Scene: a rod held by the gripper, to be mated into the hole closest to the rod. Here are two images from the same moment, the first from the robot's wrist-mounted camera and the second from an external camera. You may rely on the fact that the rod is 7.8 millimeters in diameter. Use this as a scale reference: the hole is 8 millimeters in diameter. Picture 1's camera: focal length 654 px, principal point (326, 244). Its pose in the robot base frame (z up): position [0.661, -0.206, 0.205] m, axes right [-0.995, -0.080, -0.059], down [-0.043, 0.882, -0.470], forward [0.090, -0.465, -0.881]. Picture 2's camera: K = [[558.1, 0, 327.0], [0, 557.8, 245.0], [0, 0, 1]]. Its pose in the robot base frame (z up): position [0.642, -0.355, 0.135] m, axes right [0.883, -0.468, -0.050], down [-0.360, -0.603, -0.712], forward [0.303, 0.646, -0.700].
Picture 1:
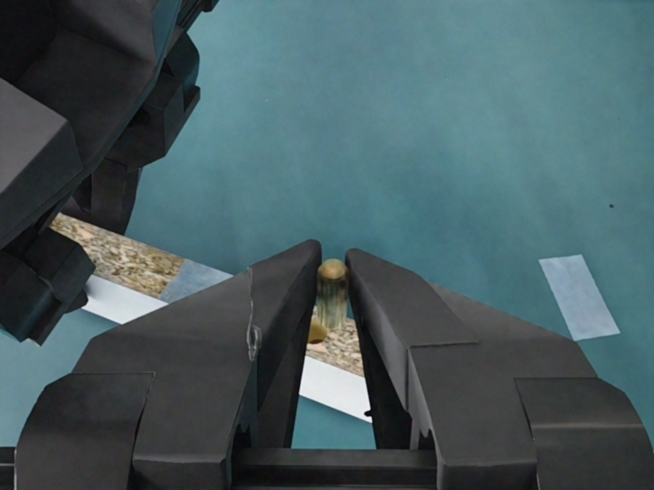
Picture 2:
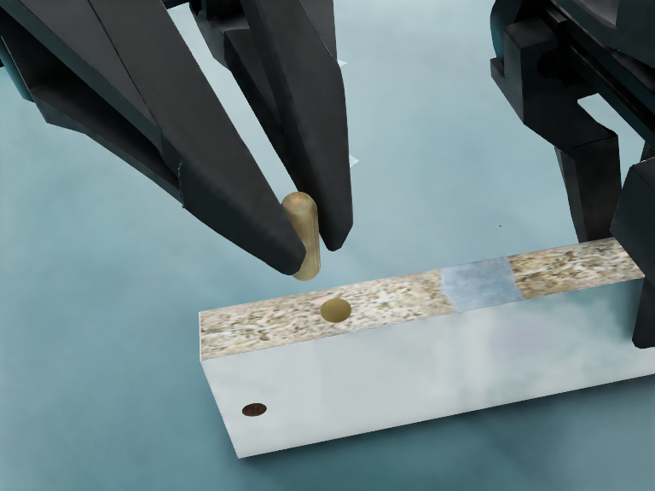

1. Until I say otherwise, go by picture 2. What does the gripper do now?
Tilt the rod's back end 9.7° away from the viewer, pivoting on its leading end. Move the rod 6.7 mm to the right. Then push it straight in.
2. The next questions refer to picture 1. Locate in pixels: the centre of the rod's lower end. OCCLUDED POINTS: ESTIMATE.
(331, 320)
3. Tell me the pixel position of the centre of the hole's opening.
(313, 331)
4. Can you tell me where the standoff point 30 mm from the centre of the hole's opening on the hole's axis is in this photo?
(305, 290)
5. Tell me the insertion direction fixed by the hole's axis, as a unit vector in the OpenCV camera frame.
[0.06, 0.47, 0.88]
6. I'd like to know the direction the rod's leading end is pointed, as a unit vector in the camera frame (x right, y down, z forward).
[-0.01, 0.60, 0.80]
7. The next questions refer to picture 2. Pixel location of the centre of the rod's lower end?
(304, 270)
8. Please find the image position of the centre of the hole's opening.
(335, 310)
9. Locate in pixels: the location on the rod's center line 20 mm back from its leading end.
(299, 217)
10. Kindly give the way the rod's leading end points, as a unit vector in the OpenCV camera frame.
[0.03, 0.59, 0.81]
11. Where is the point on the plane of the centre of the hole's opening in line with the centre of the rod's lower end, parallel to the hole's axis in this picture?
(309, 313)
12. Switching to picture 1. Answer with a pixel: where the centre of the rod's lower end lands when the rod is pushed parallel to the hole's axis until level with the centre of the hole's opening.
(334, 340)
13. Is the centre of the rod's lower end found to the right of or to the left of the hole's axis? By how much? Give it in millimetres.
Right, 5.5 mm
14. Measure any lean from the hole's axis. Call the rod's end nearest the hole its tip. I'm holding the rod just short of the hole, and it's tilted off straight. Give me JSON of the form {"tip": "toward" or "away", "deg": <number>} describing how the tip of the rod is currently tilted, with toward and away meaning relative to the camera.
{"tip": "toward", "deg": 8.1}
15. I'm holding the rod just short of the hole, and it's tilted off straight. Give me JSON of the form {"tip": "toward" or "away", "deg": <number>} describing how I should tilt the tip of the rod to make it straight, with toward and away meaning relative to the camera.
{"tip": "away", "deg": 8.1}
